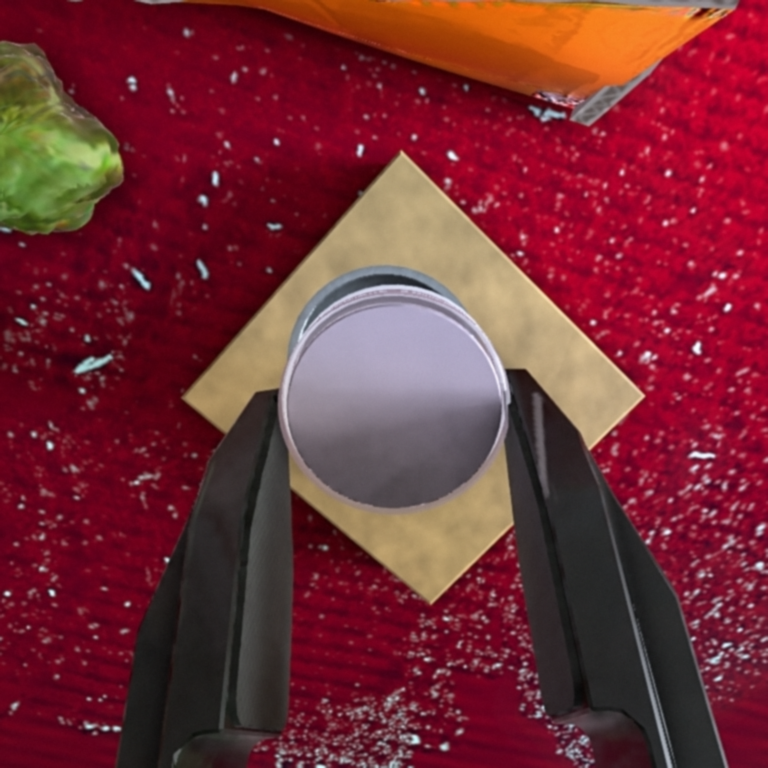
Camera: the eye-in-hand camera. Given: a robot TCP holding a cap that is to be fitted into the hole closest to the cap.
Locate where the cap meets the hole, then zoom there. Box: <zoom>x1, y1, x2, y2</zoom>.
<zoom>190, 250, 570, 630</zoom>
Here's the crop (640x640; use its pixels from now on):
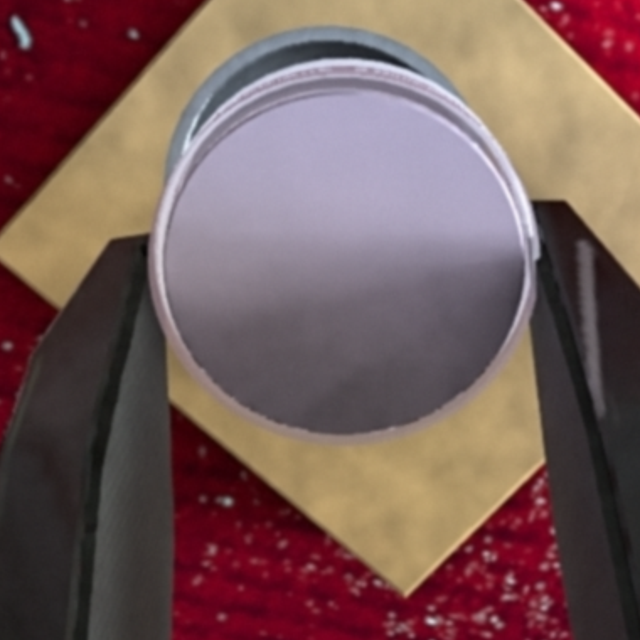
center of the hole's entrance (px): [327, 191]
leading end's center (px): [343, 233]
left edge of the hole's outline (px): [177, 192]
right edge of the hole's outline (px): [475, 190]
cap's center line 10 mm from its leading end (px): [343, 261]
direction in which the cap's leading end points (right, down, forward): [0.02, -0.28, 0.96]
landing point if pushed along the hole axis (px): [331, 188]
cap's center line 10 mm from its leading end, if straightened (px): [349, 255]
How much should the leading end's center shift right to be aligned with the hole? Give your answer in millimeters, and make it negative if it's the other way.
-0.6
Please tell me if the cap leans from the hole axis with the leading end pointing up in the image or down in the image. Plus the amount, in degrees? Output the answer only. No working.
up, 4°
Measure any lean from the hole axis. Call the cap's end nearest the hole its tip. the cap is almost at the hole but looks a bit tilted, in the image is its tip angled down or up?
its tip is angled up.
